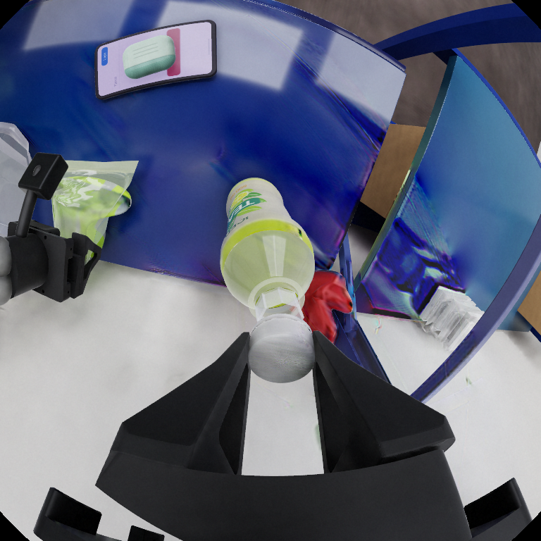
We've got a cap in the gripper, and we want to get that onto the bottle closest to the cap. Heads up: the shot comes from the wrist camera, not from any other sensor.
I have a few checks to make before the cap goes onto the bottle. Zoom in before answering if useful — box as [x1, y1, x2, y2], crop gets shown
[210, 270, 330, 390]
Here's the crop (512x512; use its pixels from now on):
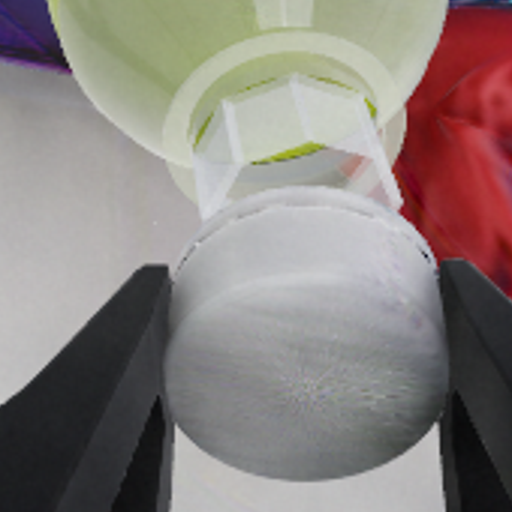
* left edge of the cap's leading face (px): (176,316)
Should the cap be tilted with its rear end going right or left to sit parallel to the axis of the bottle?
right
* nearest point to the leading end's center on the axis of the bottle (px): (321,276)
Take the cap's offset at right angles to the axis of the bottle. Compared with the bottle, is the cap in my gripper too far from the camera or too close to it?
It's too far from the camera.
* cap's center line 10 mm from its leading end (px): (306,354)
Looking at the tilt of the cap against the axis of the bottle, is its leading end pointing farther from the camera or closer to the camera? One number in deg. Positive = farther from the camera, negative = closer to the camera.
11.5
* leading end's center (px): (305,297)
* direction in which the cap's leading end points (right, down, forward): [0.03, -0.38, 0.92]
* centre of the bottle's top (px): (304,210)
